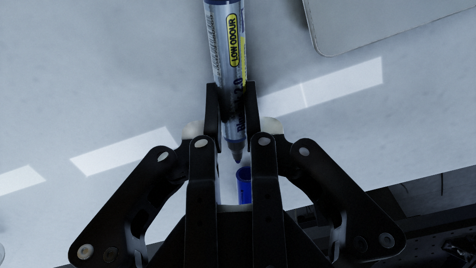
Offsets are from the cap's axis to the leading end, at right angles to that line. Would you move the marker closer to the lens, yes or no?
Yes
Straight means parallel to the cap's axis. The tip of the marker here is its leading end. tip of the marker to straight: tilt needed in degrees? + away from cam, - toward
-8°
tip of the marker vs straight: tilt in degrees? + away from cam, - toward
+8°
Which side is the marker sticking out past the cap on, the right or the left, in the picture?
left
